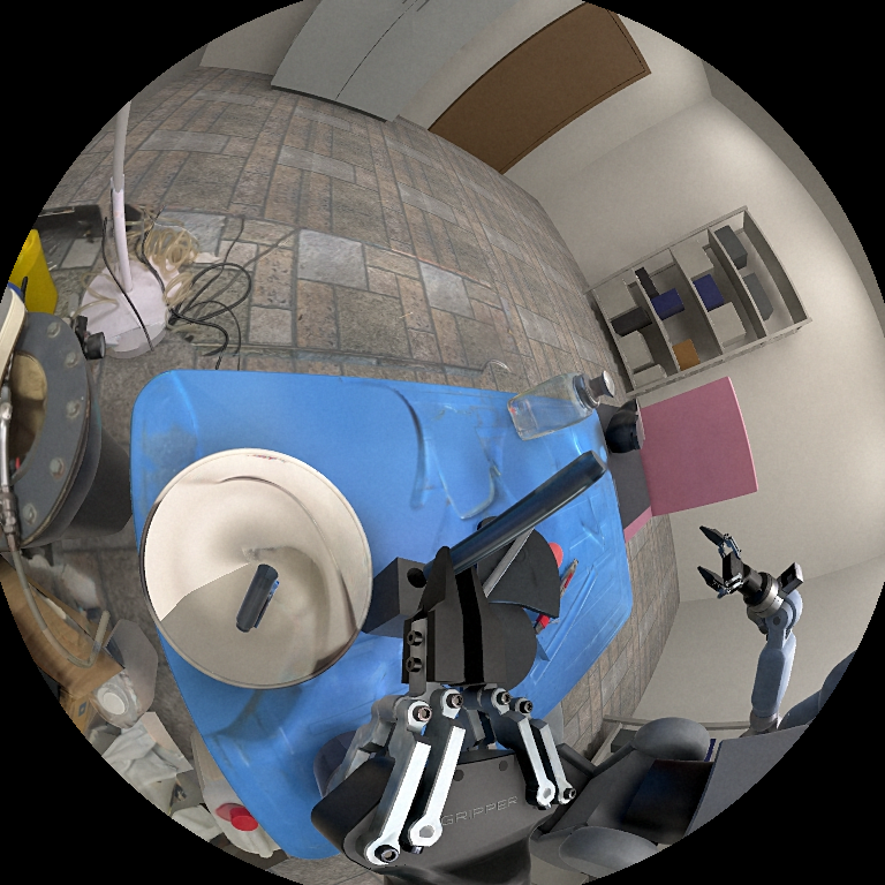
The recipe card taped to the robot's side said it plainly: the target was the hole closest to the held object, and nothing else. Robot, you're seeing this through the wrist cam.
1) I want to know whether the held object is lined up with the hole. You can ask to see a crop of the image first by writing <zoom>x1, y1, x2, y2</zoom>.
<zoom>340, 500, 480, 640</zoom>
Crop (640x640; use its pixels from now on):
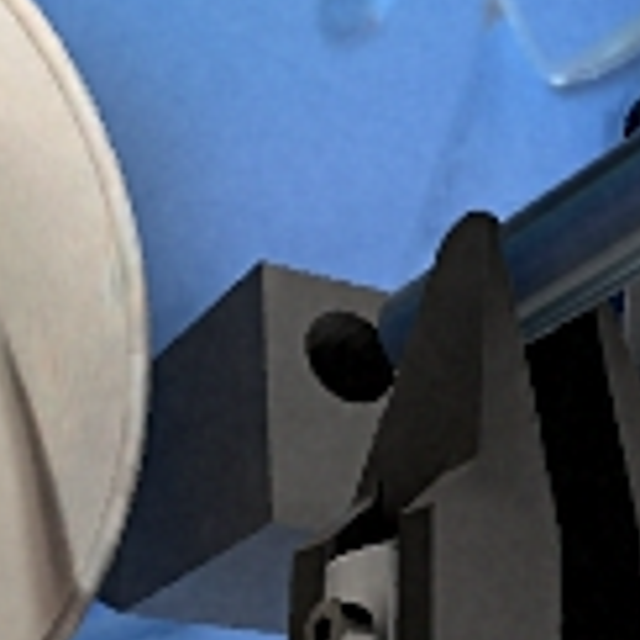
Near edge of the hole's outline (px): (318, 380)
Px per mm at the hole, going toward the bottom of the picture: 8.1
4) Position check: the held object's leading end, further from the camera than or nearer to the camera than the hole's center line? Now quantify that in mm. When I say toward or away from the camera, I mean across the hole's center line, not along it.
14.3 mm nearer
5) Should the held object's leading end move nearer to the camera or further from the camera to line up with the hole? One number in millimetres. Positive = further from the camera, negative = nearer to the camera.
14.3
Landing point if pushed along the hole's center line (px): (294, 433)
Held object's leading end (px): (423, 338)
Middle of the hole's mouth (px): (351, 356)
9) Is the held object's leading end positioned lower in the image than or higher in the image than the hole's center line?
Lower
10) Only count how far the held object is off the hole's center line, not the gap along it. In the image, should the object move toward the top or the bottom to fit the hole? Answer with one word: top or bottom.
top
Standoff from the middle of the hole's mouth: 27.7 mm
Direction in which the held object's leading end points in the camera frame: [-0.62, 0.62, 0.48]
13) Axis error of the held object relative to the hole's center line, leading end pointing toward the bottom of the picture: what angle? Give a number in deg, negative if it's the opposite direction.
-4
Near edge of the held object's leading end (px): (391, 364)
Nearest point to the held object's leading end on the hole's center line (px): (478, 256)
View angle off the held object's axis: 45°
